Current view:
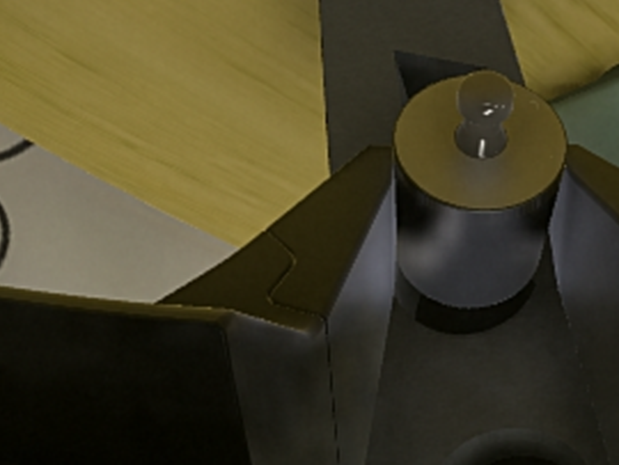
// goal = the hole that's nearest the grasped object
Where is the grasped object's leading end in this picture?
(467, 243)
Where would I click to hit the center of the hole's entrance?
(464, 265)
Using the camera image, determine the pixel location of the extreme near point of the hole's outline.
(483, 331)
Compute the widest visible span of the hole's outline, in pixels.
150
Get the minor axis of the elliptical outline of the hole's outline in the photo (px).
131
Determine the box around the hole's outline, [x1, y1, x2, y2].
[391, 201, 539, 334]
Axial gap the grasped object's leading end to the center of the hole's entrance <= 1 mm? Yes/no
No
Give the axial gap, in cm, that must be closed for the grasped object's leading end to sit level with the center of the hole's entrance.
0.8 cm
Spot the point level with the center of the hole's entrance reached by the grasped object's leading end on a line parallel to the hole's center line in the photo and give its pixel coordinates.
(473, 264)
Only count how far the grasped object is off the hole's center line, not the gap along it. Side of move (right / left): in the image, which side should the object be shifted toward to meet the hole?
Left
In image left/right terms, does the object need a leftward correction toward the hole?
Yes
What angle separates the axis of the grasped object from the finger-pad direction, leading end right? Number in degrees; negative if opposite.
0
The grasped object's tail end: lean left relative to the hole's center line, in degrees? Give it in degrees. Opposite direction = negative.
-11
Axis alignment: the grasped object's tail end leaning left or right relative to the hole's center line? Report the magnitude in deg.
11 degrees right
